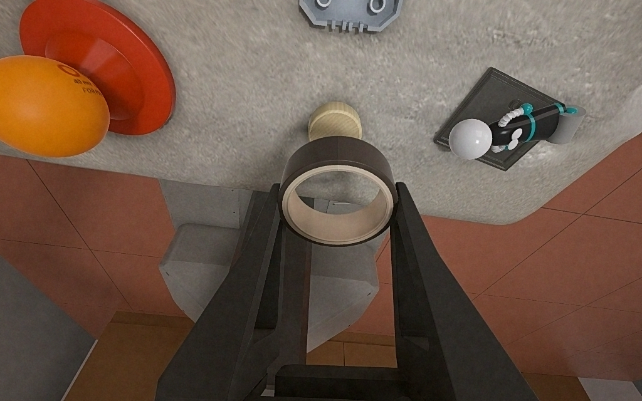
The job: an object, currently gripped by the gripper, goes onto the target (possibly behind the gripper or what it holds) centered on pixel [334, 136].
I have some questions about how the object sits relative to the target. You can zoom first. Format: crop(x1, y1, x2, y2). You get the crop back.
crop(210, 40, 400, 230)
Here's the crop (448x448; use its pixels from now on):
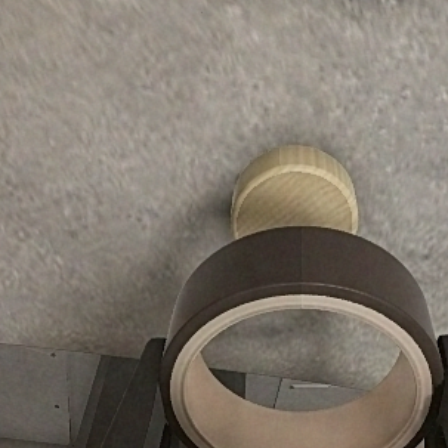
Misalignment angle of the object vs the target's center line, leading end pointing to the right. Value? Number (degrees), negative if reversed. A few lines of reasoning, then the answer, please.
Leading end at [299, 339]
10 mm back along its center line: [299, 374]
If it were straight, that would be at [300, 375]
The difference has a component of 1.2 px to the left
At about 5.57 px/mm, that's 1.2 / 5.57 = 0.2 mm
Its tail end leans asin(0.2 / 10) = 1° that way, so its leading end points to the right
Answer: 1
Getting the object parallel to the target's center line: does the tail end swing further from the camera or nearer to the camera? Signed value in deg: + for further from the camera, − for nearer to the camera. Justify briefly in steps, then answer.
If it were straight, the object would be seen about 41° from end-on
It's seen about 39° from end-on
Its tail end leans 41 - 39 = 2° nearer to the camera, so its leading end points further from the camera
Answer: 2
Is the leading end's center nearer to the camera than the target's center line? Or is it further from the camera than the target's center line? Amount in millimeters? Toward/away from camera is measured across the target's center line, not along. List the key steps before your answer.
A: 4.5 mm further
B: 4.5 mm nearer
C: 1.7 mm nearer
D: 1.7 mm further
Leading end at [299, 339], target at [294, 226]
Gap along the axis ≈ 48.7 mm
Pushed straight on, it lands at [294, 210]
Its miss has a component of 16.0 px nearer to the camera
Scale that way ≈ 3.59 px/mm
Offset = 16.0 / 3.59 = 4.5 mm
Answer: B
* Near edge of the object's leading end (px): [295, 224]
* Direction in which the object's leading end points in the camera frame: [0.04, -0.68, 0.73]
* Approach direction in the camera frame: [0.02, -0.70, 0.72]
